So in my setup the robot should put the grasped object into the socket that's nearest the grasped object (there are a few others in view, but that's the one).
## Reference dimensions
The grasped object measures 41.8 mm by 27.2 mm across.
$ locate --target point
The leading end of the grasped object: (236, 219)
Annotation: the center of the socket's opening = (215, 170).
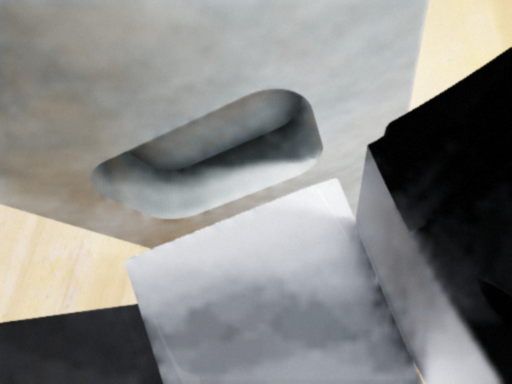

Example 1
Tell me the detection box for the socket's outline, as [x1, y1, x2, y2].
[90, 88, 322, 218]
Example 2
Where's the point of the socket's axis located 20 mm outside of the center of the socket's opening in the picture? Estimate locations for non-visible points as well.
(232, 258)
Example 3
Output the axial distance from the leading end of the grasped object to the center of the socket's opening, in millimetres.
12.4
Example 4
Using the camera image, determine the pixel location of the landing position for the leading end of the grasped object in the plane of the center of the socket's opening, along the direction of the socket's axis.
(225, 168)
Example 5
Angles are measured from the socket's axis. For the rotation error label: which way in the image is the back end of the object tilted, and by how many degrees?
Right, 9°
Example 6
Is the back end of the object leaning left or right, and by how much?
Right, 9°
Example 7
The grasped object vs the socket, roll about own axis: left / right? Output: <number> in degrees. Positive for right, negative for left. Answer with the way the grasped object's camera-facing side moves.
-1
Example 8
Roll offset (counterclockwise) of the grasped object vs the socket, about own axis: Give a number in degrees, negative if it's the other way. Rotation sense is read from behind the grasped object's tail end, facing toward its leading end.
1
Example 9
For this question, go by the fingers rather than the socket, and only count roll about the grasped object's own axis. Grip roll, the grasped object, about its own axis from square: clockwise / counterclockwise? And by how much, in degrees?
0°
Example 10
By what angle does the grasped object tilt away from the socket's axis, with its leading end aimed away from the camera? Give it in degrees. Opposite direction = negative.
-20
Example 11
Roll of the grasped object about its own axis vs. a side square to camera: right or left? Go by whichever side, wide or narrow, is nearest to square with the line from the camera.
left
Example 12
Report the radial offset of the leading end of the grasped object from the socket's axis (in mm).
2.3
